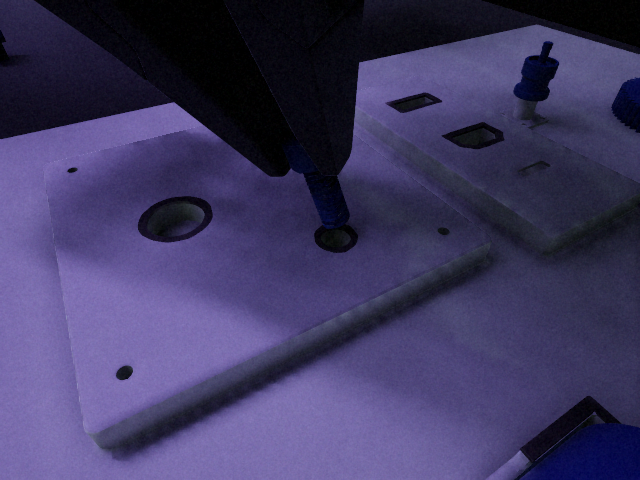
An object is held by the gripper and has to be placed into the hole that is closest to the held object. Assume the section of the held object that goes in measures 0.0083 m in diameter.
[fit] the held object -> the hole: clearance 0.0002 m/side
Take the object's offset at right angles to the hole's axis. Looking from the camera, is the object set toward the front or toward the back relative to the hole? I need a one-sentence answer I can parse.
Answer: It is set toward the back.
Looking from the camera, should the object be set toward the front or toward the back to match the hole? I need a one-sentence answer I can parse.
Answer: It should be set toward the front.
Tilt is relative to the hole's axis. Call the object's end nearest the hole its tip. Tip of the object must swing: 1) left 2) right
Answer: 1
